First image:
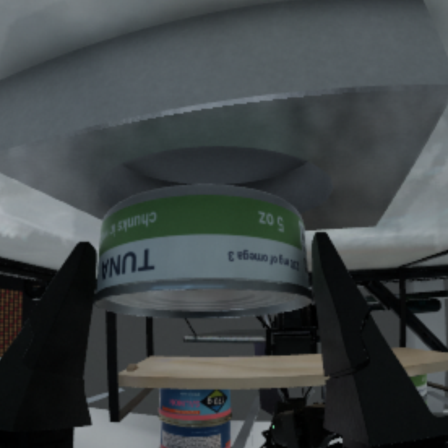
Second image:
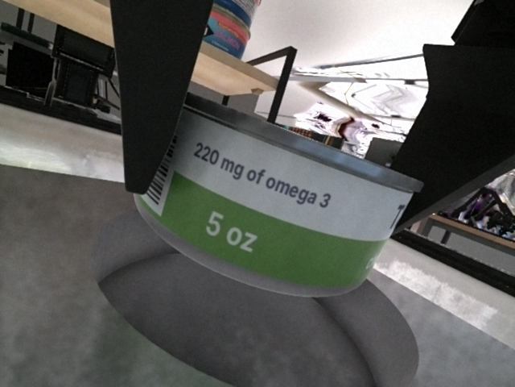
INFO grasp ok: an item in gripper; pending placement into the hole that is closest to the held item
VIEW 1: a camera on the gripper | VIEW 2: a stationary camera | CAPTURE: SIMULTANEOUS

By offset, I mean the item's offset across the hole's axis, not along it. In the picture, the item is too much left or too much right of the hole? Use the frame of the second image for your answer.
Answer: Too much left
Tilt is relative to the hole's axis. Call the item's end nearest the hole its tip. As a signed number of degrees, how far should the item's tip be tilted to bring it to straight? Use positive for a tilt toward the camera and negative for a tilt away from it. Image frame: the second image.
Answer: +5°
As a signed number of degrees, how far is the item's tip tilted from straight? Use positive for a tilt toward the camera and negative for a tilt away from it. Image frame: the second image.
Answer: -5°
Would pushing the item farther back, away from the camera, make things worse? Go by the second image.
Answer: Yes
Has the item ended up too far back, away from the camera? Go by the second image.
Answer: Yes
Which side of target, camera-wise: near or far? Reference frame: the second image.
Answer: Far.
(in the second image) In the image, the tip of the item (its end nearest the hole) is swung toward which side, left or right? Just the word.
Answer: left
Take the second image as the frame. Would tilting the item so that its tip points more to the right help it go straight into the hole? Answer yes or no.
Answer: yes
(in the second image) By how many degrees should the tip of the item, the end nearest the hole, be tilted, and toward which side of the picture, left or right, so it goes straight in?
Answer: 2° to the right
